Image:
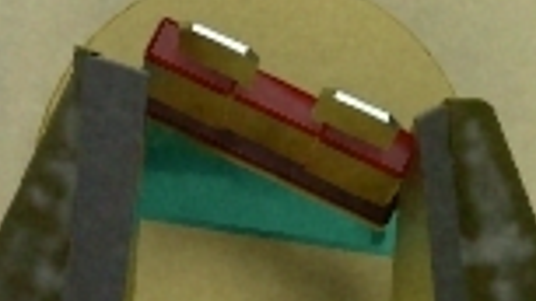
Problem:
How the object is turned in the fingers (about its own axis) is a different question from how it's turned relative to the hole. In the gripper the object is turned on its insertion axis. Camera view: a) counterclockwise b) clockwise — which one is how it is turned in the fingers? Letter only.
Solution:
b
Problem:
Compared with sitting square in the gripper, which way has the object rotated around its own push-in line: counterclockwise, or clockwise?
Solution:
It has rotated clockwise, by 21.1 degrees.
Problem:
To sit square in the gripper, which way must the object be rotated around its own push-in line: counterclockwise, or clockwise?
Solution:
It must be rotated counterclockwise, by 21.1 degrees.
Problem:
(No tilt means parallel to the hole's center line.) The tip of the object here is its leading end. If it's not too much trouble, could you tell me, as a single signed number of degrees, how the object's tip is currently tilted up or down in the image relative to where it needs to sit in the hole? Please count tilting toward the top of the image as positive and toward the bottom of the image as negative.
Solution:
-1.7°
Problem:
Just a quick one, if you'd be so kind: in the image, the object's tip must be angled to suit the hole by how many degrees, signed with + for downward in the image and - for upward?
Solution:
-1.7°
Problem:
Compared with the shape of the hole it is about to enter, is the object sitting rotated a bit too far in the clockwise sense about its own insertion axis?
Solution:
Yes
